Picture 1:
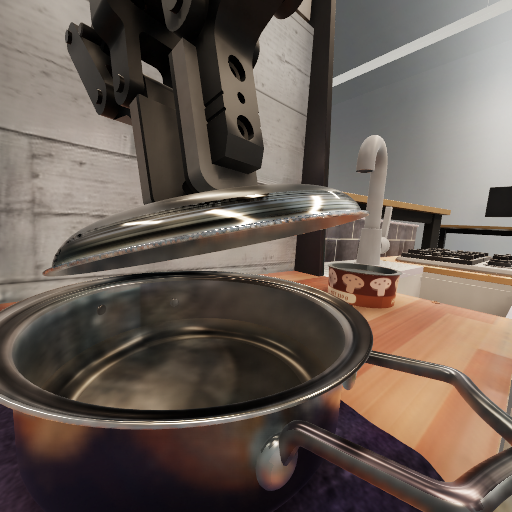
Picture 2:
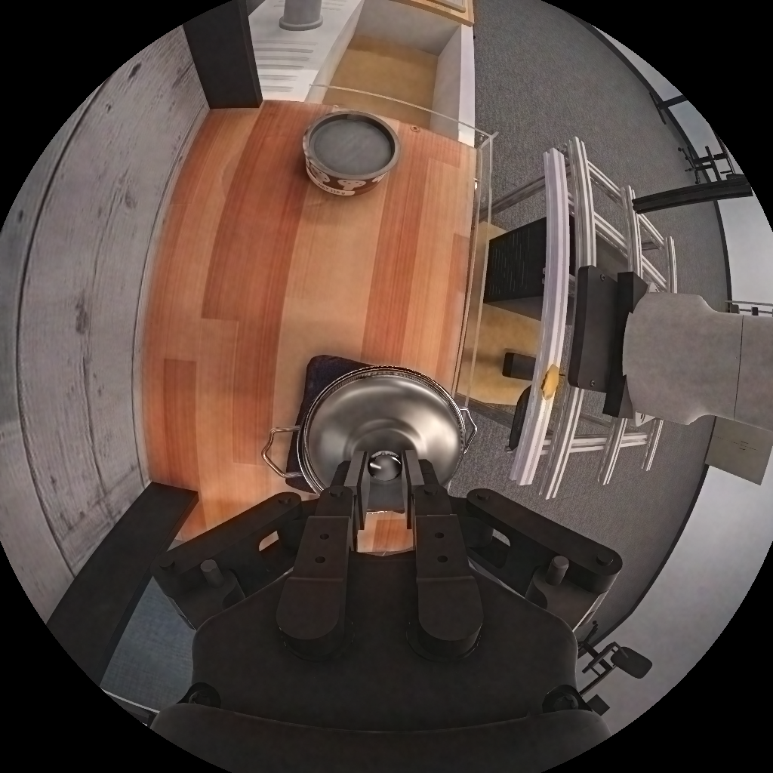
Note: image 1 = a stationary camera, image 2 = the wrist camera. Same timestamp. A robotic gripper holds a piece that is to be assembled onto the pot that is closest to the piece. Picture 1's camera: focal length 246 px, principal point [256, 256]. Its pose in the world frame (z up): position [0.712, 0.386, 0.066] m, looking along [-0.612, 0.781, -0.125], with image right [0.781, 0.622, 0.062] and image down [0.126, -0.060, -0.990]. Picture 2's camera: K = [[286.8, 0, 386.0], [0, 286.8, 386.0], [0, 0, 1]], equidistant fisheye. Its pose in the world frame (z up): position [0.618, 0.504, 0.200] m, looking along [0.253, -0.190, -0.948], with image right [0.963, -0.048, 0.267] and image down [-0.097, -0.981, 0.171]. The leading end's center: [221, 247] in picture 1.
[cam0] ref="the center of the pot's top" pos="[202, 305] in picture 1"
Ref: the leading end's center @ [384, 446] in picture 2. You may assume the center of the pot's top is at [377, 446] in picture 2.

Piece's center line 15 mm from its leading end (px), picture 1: [212, 202]
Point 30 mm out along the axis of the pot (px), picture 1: [205, 210]
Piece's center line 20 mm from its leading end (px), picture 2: [384, 465]
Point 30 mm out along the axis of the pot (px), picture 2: [391, 467]
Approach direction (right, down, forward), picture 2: [-0.27, -0.17, 0.95]
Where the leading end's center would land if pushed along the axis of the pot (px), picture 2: [376, 435]
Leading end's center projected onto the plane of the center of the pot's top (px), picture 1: [219, 301]
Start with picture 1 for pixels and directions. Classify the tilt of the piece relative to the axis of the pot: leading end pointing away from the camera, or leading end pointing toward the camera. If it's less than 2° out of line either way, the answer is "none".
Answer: Toward
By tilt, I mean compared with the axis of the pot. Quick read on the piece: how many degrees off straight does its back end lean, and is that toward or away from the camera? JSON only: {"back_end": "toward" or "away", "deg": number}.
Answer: {"back_end": "away", "deg": 9}
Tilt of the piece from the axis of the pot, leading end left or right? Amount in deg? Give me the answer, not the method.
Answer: Right, 13°
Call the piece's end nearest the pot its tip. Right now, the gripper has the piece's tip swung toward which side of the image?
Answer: Right
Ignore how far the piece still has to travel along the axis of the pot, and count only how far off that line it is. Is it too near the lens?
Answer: No
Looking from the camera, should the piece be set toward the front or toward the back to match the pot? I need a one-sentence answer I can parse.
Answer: It should be set toward the front.
